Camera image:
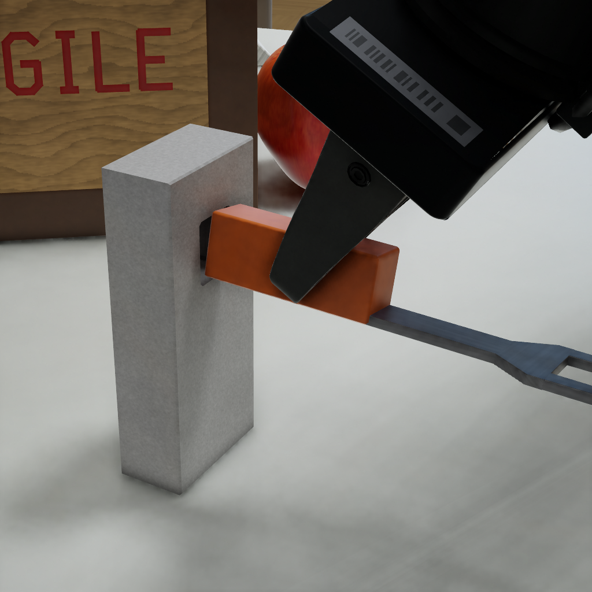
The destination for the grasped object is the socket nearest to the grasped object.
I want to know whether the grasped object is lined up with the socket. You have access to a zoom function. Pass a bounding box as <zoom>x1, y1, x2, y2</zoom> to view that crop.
<zoom>100, 100, 420, 420</zoom>
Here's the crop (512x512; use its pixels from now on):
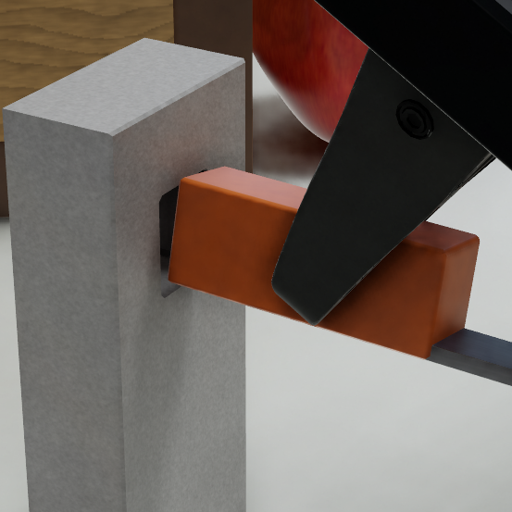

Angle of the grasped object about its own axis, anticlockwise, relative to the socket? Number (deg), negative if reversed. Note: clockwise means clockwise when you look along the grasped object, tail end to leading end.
-12

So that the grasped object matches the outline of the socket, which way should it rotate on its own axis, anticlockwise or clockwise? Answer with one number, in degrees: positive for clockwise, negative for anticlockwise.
-12

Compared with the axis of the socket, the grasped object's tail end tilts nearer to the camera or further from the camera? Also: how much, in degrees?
Further, 1°

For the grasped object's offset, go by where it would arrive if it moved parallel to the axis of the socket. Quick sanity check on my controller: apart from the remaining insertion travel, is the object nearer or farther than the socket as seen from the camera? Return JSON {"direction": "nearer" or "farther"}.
{"direction": "nearer"}

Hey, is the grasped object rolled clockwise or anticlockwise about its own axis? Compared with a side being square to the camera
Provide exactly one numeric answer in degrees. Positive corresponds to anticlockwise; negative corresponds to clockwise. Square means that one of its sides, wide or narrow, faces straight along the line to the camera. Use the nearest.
18

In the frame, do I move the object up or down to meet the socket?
down

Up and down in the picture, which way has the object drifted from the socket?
Up

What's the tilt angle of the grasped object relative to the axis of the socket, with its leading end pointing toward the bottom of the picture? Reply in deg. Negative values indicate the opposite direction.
-1

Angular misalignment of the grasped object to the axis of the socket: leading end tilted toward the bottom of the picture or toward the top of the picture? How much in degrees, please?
Up, 1°

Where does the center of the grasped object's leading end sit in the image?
[193, 222]

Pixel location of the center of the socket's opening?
[185, 233]

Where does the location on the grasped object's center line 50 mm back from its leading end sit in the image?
[439, 293]

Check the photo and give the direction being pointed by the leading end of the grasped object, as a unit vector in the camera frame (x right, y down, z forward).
[-0.87, -0.27, 0.41]

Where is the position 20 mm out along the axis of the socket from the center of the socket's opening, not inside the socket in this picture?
[278, 257]

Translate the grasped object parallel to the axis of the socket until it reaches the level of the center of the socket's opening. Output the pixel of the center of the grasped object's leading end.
[183, 219]

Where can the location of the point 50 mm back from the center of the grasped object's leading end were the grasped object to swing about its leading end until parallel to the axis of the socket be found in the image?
[439, 285]

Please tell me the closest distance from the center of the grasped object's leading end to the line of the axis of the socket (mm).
3.0 mm
